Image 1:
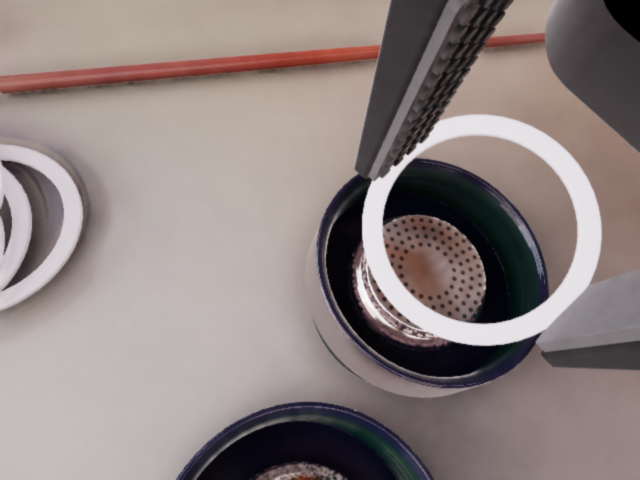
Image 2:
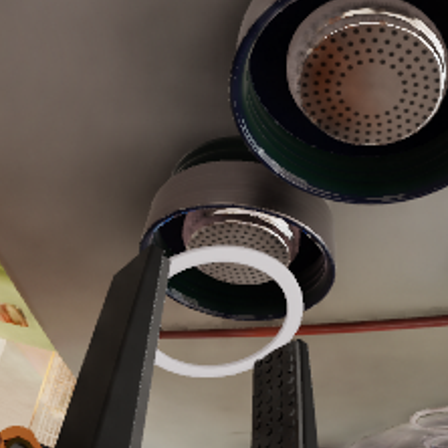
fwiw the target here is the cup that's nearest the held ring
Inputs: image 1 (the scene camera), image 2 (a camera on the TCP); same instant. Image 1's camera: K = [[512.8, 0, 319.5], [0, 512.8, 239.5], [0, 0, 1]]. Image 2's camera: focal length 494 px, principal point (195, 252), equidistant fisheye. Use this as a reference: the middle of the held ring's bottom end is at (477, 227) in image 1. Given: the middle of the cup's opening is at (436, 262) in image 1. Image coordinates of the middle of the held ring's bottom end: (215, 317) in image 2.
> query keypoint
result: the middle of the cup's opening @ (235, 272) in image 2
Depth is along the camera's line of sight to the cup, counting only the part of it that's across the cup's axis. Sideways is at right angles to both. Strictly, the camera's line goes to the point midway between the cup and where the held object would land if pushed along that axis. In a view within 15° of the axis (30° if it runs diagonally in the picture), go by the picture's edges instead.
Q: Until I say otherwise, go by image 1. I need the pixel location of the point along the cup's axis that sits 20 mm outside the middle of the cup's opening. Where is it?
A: (469, 232)
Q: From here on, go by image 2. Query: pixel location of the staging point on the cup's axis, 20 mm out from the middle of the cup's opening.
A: (227, 323)
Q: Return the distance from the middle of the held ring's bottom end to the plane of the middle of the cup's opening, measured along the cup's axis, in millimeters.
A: 16.1
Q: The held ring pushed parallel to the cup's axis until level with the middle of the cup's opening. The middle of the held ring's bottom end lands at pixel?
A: (222, 277)
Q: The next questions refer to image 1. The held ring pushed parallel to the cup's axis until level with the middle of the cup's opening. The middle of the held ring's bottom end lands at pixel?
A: (451, 251)
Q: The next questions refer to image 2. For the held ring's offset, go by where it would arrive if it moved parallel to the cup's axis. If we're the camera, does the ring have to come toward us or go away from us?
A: toward us
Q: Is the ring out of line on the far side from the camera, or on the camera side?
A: On the far side from the camera, 4.2 mm.
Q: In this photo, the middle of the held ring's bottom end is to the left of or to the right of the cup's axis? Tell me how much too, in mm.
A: 4.2 mm left
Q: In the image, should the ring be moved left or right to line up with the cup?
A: Right
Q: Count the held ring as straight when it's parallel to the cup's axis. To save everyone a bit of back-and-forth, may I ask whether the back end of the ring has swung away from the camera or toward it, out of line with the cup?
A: Toward
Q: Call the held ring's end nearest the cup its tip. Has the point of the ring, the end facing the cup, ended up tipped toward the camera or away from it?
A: Away from it
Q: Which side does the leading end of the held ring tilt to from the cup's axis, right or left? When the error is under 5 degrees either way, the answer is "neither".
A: left
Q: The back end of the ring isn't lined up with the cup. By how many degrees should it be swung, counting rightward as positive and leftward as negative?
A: -13°
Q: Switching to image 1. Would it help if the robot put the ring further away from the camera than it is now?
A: No
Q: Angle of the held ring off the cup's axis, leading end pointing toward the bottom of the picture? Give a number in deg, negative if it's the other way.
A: -2
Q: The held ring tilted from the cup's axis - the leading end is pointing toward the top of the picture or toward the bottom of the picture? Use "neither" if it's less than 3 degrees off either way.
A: neither
